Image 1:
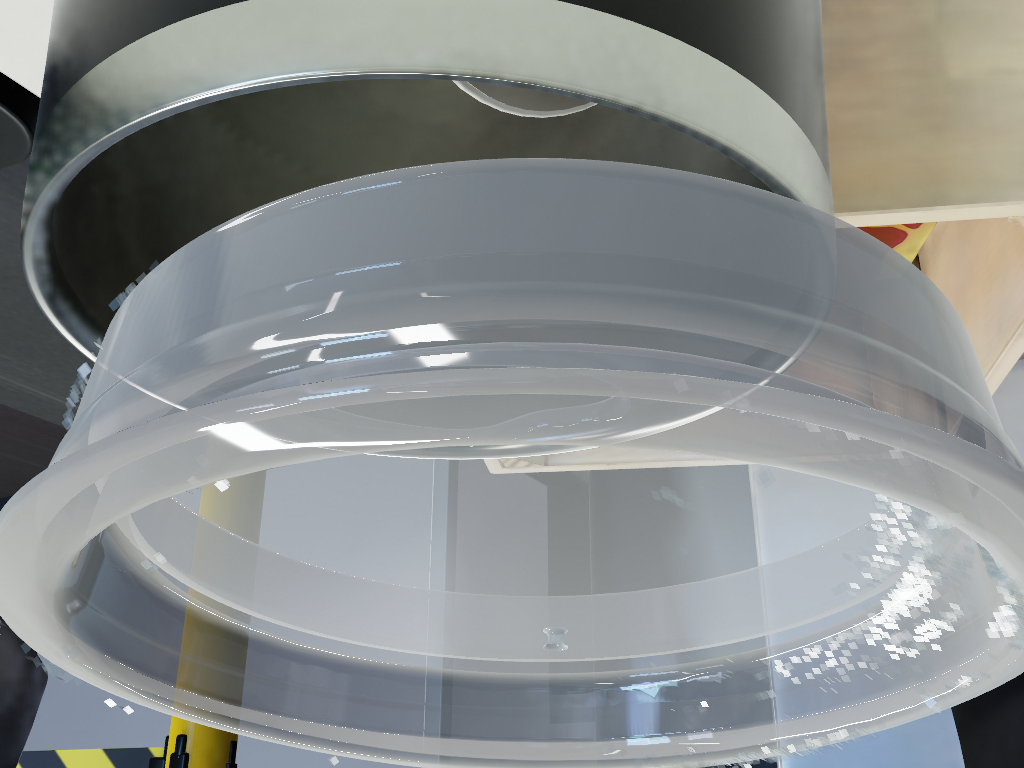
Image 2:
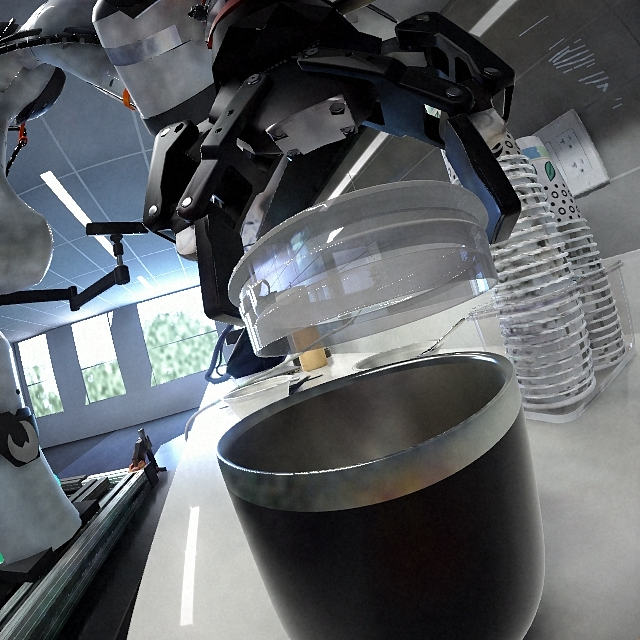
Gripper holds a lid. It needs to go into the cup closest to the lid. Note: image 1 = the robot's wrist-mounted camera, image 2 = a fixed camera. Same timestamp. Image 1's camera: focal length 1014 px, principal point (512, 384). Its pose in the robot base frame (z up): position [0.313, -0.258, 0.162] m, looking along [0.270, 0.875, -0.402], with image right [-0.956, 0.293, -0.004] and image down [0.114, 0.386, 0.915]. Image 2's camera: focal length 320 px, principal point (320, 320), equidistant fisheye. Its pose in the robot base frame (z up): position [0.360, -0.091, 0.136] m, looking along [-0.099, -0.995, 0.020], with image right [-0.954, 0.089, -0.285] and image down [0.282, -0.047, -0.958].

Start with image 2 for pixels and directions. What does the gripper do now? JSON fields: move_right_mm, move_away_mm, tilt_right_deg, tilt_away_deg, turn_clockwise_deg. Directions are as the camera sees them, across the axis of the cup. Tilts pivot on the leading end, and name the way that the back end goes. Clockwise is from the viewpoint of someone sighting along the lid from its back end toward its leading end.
{"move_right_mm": -9.9, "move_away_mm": -9.8, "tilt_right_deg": 0, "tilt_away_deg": -8, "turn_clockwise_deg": 0}
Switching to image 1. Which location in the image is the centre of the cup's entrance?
(438, 330)
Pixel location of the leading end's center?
(528, 450)
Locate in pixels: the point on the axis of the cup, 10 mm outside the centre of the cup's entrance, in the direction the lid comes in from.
(434, 421)
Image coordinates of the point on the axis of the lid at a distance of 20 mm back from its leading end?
(527, 685)
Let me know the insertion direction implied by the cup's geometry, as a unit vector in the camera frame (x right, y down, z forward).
[0.00, -0.92, 0.40]
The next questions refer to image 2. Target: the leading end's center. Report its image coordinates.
(378, 324)
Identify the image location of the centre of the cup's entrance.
(361, 398)
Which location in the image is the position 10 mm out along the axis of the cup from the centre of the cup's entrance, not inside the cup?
(350, 361)
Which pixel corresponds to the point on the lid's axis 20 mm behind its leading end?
(357, 260)
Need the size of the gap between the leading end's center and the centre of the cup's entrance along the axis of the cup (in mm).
17 mm
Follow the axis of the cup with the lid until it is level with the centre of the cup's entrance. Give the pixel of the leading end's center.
(393, 380)
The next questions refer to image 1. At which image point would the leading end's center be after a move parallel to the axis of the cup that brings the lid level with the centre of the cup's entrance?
(528, 279)
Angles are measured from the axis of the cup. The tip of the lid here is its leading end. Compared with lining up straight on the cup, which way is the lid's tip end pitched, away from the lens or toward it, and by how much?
Away from the lens, 8.0°
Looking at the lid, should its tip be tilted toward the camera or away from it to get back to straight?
toward
